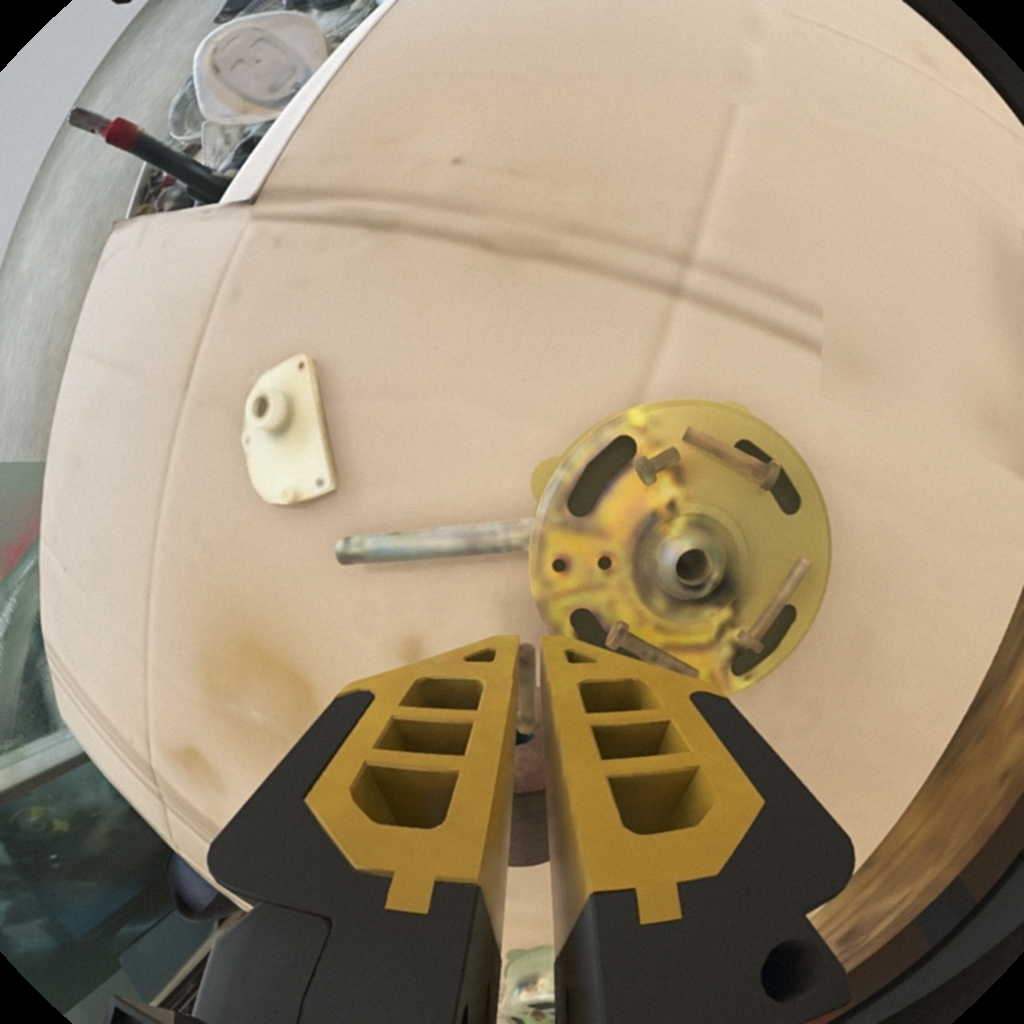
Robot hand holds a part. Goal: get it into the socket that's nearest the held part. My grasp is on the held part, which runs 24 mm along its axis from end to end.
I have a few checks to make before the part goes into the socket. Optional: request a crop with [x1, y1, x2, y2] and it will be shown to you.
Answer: [420, 590, 640, 810]
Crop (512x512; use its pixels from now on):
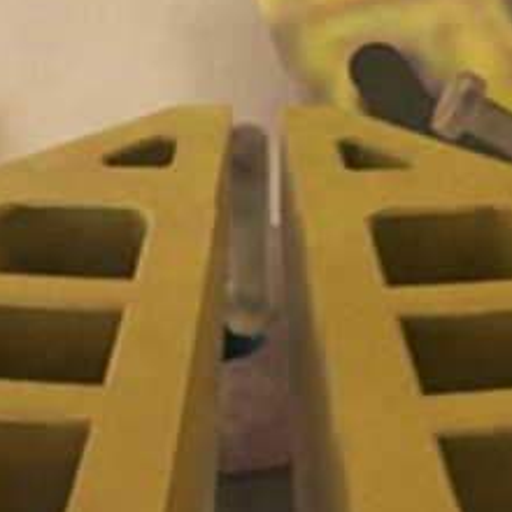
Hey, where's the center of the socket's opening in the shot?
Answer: (224, 332)
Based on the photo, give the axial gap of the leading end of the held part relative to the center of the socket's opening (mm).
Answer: 4.9
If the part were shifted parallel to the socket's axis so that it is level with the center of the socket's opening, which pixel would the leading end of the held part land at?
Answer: (254, 344)
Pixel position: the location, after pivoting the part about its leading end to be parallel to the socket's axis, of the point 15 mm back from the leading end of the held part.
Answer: (252, 197)
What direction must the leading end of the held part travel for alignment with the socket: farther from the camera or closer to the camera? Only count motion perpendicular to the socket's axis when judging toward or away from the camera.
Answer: farther
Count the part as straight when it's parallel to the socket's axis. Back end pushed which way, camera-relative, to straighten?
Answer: Away from the camera.
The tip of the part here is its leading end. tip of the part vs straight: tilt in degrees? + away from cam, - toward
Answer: +5.6°
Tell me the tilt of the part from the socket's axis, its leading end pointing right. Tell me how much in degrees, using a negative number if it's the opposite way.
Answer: 1.2
